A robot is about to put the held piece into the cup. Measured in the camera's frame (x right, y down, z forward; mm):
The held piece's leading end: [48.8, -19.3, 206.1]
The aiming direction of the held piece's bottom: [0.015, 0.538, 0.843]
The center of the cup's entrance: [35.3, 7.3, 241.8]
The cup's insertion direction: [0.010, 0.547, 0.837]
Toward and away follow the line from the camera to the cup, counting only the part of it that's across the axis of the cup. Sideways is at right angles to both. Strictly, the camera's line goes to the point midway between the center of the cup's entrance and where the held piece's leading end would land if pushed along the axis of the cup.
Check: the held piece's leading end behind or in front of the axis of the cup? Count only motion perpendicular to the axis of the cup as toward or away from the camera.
behind
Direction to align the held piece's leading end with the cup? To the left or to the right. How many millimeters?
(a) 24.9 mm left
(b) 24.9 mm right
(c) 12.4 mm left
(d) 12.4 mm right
c
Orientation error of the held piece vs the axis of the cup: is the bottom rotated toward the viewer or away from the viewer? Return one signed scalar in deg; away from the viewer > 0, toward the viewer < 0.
1
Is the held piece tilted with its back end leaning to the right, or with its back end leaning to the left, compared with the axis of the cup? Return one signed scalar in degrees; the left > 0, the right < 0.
0
